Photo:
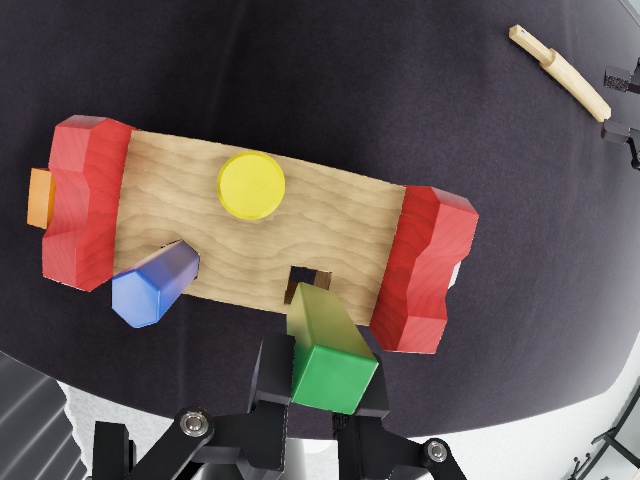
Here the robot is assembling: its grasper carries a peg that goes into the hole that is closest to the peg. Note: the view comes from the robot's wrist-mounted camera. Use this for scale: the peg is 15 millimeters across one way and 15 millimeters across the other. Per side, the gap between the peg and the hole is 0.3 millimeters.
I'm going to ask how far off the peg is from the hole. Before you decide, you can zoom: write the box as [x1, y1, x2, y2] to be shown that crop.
[240, 260, 410, 430]
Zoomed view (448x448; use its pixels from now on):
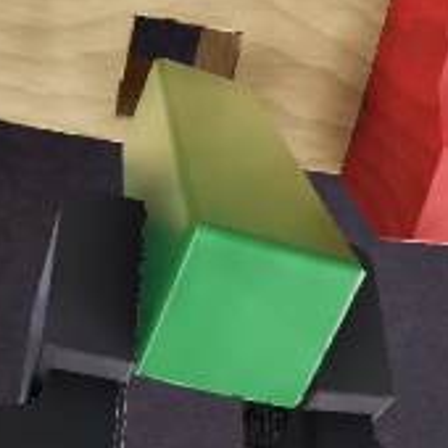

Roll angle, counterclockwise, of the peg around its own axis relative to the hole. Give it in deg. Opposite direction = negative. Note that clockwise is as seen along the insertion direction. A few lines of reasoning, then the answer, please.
Across its leading end, its midline runs from [137, 102] to [237, 135]
Matched to the hole, that would run from [135, 109] to [239, 128]
So it's rolled about 8° clockwise
Answer: -8

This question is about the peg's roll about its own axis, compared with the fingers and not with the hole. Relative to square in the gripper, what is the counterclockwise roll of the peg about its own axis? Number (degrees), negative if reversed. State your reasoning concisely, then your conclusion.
Across its leading end, its midline runs from [137, 102] to [237, 135]
Square in the fingers, that would run from [136, 106] to [239, 130]
So it's rolled about 5° clockwise
Answer: -5

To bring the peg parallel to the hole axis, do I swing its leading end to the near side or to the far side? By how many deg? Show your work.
Leading end at [188, 119]
50 mm back along its center line: [241, 302]
If it were straight, that would be at [256, 342]
The difference has a component of 40.9 px to the near side
At about 9.07 px/mm, that's 40.9 / 9.07 = 4.5 mm
Its tail end leans asin(4.5 / 50) = 5° that way, so its leading end points to the far side
Answer: near side, 5 degrees

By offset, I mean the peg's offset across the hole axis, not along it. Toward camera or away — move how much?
4.9 mm toward the camera.

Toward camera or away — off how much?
4.9 mm away from the camera.
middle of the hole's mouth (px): [177, 75]
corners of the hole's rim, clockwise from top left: [135, 14], [242, 34], [217, 132], [114, 114]
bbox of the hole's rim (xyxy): [114, 14, 242, 132]
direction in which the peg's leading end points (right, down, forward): [-0.11, -0.10, 0.99]
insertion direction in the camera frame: [-0.14, -0.18, 0.97]
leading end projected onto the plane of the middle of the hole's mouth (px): [184, 106]
